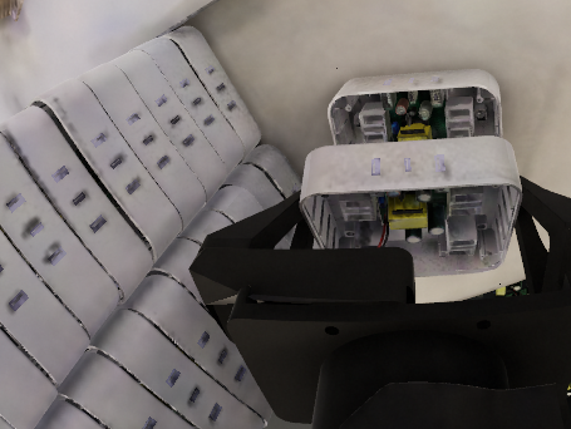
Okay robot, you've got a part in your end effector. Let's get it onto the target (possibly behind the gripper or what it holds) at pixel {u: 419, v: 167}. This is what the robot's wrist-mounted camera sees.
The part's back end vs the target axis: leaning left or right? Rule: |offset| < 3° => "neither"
right
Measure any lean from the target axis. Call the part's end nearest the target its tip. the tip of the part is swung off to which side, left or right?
left
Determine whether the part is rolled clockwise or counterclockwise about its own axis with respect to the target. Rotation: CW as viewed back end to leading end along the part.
clockwise
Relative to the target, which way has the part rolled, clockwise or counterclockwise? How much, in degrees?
clockwise, 6°
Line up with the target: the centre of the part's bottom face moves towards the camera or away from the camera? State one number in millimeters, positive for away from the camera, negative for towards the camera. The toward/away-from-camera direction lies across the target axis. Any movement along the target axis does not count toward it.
0
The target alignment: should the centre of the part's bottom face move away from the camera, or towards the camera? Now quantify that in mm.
0 mm
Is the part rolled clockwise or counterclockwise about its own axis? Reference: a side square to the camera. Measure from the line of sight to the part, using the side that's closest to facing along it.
counterclockwise
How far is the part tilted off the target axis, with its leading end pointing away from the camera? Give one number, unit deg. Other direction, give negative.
-21
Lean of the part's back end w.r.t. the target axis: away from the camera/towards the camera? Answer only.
away
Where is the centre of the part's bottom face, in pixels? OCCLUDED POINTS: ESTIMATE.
(413, 198)
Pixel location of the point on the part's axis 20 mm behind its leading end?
(414, 233)
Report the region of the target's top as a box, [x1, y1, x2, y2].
[321, 81, 506, 233]
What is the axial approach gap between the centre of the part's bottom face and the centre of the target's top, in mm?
30 mm
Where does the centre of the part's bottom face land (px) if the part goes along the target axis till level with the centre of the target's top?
(420, 167)
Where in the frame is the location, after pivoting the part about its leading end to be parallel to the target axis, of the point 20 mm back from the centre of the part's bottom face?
(406, 222)
